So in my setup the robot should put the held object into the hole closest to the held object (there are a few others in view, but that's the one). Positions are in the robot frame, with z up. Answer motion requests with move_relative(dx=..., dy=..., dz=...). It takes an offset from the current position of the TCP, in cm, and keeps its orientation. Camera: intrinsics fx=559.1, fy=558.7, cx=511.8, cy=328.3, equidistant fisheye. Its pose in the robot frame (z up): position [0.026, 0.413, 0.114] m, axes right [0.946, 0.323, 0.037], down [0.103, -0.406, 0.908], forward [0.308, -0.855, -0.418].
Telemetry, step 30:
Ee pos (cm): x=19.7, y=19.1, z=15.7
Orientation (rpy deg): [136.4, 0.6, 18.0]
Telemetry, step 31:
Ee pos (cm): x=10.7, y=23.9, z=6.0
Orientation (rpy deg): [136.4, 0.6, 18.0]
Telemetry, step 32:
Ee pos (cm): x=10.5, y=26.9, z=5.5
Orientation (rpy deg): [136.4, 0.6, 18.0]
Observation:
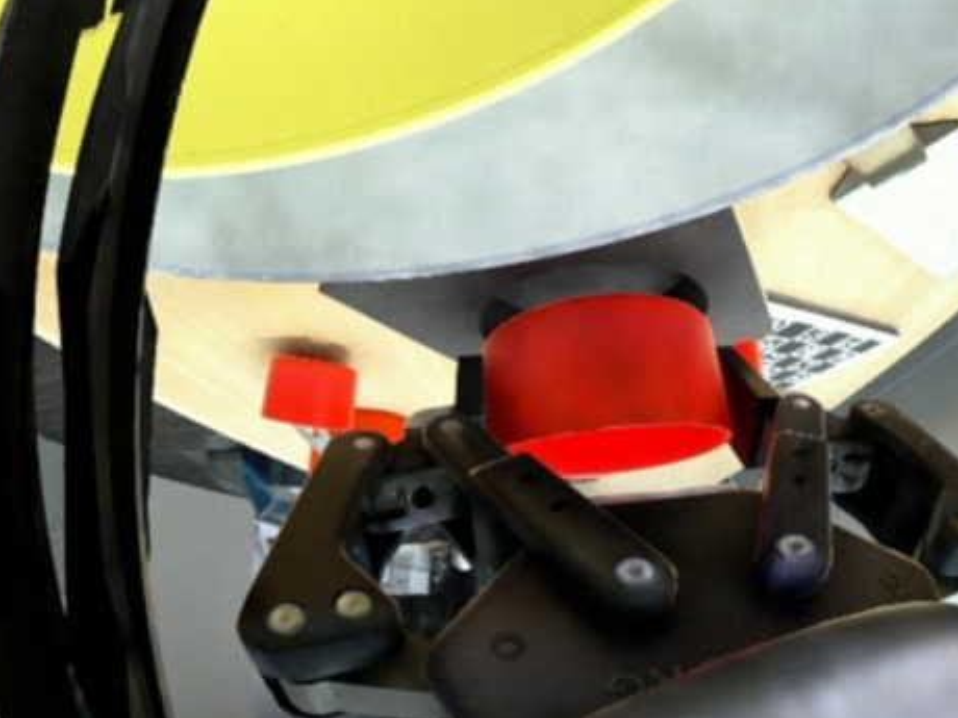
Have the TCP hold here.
move_relative(dx=0.0, dy=0.0, dz=0.0)

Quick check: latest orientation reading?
[136.4, 0.6, 18.0]
